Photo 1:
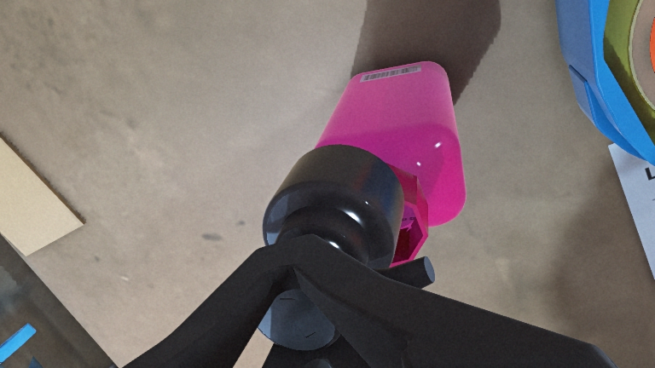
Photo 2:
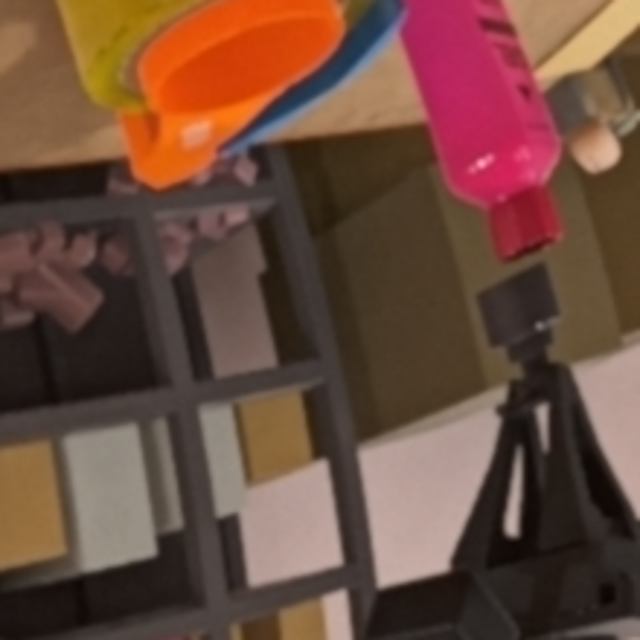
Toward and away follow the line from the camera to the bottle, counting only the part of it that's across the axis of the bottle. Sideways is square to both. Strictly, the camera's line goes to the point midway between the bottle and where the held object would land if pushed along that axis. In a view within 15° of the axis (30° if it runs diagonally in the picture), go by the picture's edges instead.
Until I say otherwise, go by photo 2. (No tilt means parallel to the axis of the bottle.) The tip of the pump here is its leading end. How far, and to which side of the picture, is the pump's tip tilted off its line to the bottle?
3° to the left
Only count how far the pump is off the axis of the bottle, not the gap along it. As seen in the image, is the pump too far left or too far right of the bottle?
Too far left
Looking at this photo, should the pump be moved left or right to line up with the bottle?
It should be moved right.
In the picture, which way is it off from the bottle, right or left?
left
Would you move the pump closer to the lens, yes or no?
Yes
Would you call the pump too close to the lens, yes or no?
No
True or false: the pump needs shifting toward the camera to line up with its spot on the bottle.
True
